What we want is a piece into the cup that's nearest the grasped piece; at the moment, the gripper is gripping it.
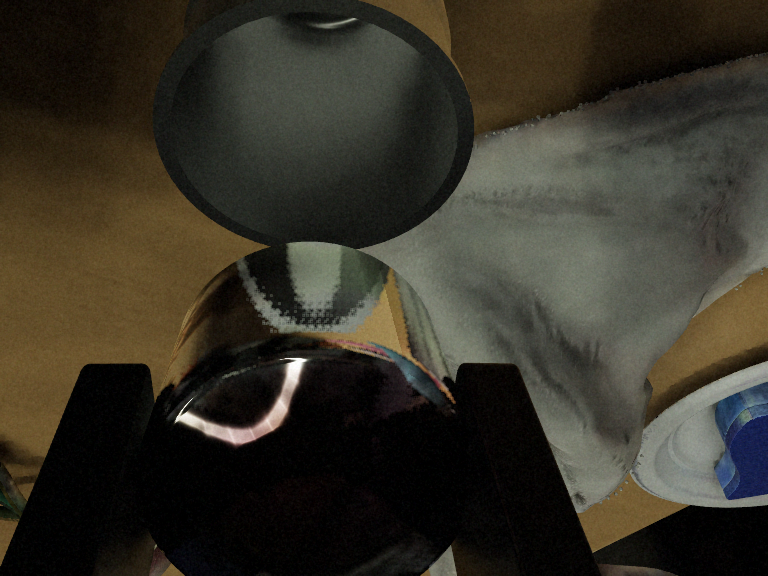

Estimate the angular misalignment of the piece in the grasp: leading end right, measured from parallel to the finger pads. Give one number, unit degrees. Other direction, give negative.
1
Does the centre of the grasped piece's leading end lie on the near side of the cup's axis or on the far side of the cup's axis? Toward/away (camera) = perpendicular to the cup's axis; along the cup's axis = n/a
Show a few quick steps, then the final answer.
Leading end at [309, 361], cup at [316, 143]
Gap along the axis ≈ 45.2 mm
Pushed straight in, it lands at [316, 160]
Its miss has a component of 17.1 px to the far side
Scale that way ≈ 4.26 px/mm
Offset = 17.1 / 4.26 = 4.0 mm
Answer: Far side
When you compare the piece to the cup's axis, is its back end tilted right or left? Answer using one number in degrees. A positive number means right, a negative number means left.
1
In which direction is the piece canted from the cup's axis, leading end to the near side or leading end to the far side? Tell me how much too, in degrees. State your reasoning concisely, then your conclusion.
If it were straight, the piece would be seen about 56° from end-on
It's seen about 29° from end-on
Its back end leans 56 - 29 = 27° to the near side, so its leading end points to the far side
Answer: Far side, 27°
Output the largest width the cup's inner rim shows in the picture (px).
287 px
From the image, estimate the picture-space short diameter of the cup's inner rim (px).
228 px
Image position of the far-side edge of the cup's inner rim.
[312, 241]
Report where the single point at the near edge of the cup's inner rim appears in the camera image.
[321, 10]
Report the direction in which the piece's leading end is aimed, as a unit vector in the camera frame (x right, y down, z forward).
[-0.09, -0.39, 0.92]
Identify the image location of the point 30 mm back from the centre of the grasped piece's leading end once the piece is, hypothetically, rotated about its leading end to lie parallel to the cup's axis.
[302, 569]
